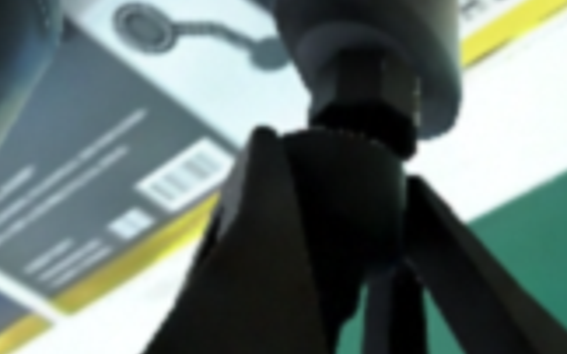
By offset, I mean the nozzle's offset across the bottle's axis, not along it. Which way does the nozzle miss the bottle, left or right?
left
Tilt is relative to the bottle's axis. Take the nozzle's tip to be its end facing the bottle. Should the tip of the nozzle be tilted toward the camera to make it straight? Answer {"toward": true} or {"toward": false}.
{"toward": false}
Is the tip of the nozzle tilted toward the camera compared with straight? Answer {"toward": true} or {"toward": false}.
{"toward": true}
